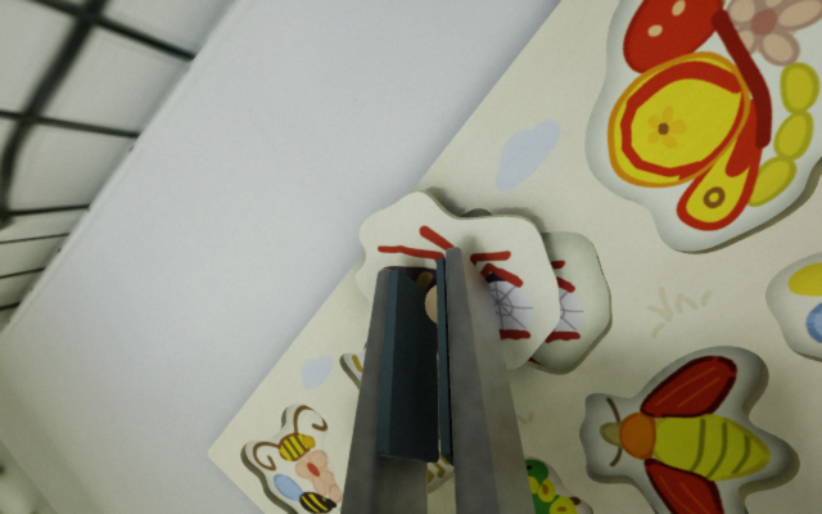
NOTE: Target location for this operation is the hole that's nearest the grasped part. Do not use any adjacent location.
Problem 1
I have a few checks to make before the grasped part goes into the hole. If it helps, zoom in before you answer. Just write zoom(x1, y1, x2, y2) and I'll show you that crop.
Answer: zoom(250, 44, 720, 514)
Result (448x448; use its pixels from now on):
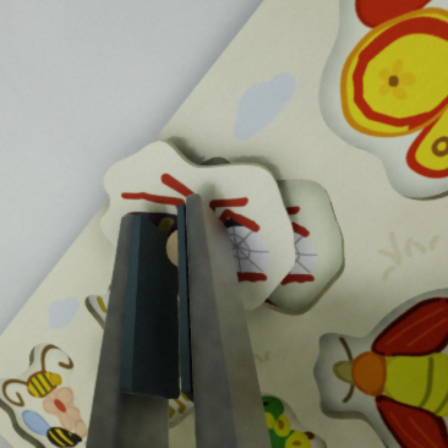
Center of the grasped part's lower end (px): (186, 233)
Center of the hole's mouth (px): (237, 245)
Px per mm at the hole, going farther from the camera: 2.7
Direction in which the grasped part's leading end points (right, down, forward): [0.35, -0.31, 0.89]
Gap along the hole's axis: 9 mm
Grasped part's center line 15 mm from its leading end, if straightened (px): (175, 251)
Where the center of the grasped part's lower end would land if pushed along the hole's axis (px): (192, 225)

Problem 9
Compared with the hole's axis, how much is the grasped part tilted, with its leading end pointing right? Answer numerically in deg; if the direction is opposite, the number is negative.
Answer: 1

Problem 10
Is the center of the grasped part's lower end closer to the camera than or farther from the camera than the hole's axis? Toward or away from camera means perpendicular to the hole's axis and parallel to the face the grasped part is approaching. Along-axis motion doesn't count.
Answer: Closer

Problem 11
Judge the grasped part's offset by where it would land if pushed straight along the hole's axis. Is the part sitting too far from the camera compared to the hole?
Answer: No

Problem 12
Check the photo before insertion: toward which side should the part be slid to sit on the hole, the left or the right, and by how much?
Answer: The right, 17 mm

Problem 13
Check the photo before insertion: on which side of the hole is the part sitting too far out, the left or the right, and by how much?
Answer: The left, 17 mm

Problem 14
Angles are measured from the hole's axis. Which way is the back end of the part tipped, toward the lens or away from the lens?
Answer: Away from the lens

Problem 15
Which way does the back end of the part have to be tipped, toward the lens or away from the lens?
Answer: Toward the lens
